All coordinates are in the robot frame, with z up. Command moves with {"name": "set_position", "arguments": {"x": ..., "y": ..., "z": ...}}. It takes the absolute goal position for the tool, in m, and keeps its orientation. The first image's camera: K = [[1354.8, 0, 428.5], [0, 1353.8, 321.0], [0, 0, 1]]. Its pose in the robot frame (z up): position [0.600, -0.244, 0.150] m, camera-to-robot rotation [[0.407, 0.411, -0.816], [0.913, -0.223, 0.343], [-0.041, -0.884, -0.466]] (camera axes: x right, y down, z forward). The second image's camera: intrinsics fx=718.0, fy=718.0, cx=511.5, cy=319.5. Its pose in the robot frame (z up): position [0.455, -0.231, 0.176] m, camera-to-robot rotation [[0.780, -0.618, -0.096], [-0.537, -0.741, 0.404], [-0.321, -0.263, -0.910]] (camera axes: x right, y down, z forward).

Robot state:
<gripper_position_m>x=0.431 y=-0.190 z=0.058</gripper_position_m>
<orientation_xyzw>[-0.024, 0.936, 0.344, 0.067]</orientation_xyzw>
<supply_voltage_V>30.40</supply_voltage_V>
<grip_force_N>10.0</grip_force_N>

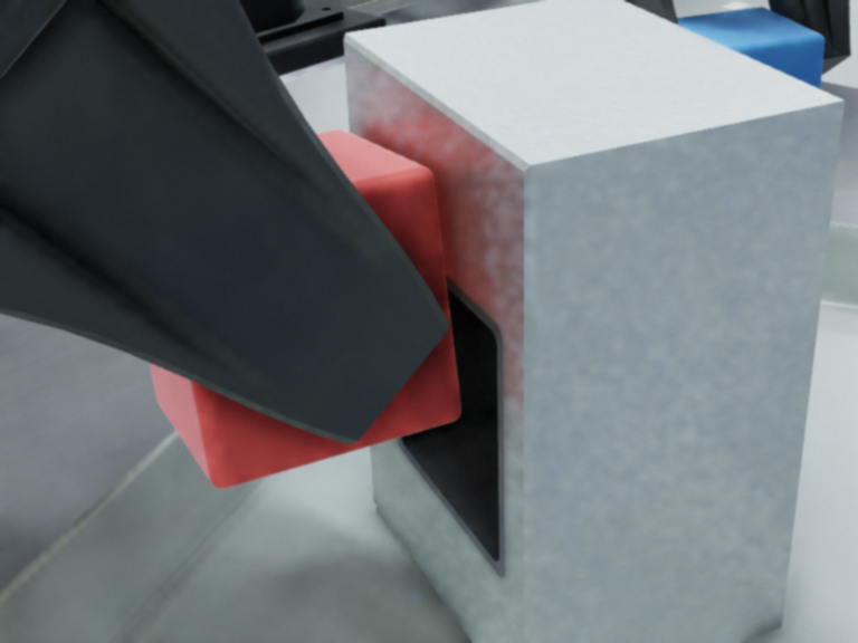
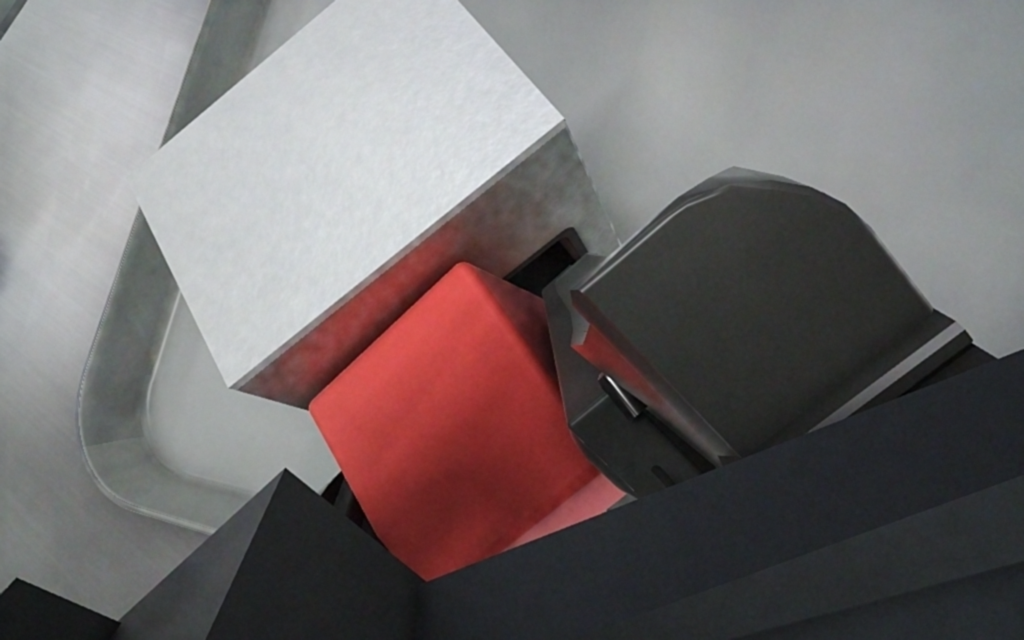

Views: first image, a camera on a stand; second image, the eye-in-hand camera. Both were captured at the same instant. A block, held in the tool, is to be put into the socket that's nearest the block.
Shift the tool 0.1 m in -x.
{"name": "set_position", "arguments": {"x": 0.331, "y": -0.190, "z": 0.058}}
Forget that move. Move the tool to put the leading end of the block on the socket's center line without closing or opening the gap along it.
{"name": "set_position", "arguments": {"x": 0.442, "y": -0.190, "z": 0.041}}
